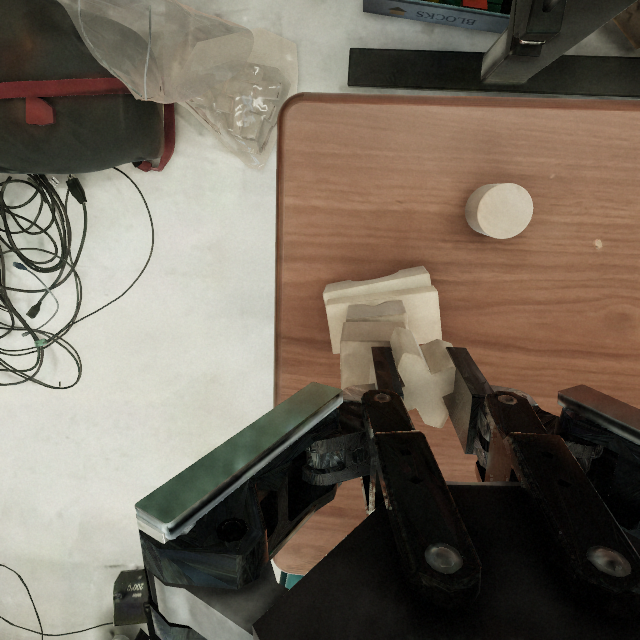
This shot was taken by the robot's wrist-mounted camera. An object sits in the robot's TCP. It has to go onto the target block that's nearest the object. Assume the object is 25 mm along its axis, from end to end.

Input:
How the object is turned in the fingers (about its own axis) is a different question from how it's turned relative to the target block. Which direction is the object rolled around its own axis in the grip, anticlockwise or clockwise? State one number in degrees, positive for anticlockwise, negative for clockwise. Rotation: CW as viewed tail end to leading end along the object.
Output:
-18

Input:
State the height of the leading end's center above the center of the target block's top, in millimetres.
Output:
7 mm

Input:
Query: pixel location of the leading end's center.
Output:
[412, 360]

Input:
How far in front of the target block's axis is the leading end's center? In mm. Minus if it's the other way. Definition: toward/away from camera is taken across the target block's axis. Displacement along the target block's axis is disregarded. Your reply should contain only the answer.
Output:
6

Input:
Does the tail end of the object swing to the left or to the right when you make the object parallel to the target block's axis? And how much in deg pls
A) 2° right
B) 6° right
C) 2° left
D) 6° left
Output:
C

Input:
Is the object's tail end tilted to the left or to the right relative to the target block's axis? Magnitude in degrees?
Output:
Right, 2°

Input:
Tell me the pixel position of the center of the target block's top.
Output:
[375, 373]

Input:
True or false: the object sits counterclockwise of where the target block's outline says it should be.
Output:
False.

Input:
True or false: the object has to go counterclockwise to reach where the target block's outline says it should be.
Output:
True.

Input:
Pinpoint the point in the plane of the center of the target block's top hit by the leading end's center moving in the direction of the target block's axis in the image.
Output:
[411, 354]

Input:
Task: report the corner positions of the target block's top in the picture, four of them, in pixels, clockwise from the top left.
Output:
[339, 340], [411, 340], [409, 405], [341, 404]

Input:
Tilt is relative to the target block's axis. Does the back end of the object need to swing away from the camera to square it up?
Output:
No

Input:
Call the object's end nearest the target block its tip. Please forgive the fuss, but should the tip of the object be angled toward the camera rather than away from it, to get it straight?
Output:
No

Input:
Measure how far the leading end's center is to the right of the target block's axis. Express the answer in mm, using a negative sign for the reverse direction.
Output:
16

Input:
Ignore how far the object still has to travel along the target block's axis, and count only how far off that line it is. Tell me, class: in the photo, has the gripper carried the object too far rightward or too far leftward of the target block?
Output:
It has carried it too far rightward.

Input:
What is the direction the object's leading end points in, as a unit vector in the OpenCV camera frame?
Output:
[0.05, -0.34, 0.94]

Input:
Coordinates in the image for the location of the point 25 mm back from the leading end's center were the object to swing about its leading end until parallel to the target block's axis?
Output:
[420, 386]
